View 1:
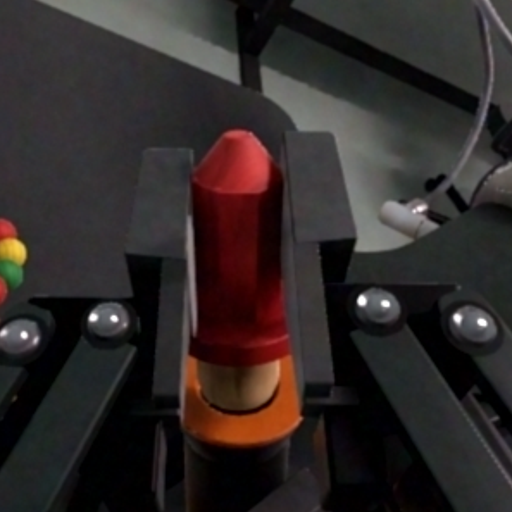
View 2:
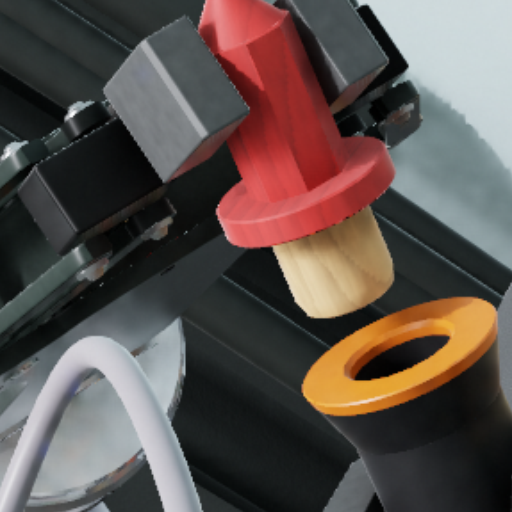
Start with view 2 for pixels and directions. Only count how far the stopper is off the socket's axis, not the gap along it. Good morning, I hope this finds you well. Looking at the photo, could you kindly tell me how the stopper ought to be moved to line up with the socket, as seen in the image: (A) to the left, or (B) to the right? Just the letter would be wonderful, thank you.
B

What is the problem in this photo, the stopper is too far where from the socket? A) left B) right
A

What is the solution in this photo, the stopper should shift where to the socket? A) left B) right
B

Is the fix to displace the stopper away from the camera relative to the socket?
No

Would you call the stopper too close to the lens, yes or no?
No
